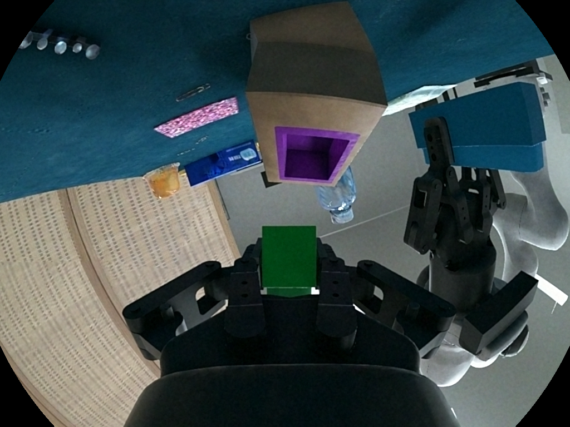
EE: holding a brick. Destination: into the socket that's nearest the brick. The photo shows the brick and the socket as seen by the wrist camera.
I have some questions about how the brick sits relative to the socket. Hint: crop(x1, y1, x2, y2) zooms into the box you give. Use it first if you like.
crop(150, 40, 400, 290)
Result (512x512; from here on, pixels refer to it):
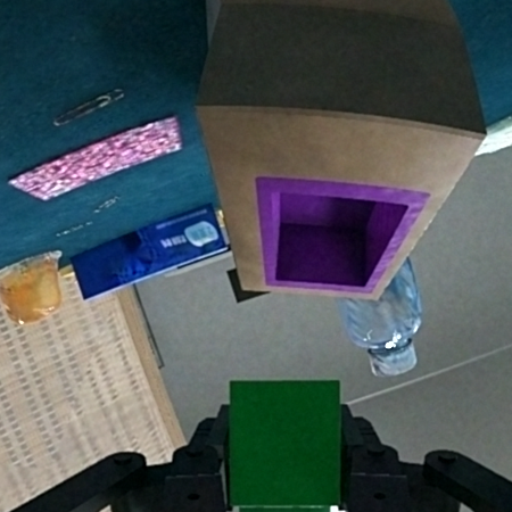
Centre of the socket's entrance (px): [328, 249]
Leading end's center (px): [284, 382]
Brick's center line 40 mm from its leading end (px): [284, 496]
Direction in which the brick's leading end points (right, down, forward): [0.00, -1.00, 0.08]
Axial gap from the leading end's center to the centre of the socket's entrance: 41.5 mm
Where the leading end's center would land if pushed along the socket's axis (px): [292, 268]
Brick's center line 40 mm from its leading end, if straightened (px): [275, 498]
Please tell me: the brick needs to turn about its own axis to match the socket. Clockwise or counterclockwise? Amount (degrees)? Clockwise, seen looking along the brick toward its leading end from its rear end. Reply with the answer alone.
0 deg
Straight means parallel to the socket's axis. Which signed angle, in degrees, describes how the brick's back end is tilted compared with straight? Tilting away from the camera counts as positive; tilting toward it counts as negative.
+6°
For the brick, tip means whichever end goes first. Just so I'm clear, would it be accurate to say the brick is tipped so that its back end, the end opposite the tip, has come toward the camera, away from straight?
No
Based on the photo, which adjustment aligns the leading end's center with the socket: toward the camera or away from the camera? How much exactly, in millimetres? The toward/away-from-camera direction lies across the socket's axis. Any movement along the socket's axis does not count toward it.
Toward, 19.1 mm
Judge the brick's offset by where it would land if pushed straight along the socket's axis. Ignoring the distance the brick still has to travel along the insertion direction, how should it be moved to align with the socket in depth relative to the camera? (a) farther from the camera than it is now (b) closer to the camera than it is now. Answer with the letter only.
b
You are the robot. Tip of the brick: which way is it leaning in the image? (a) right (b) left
b
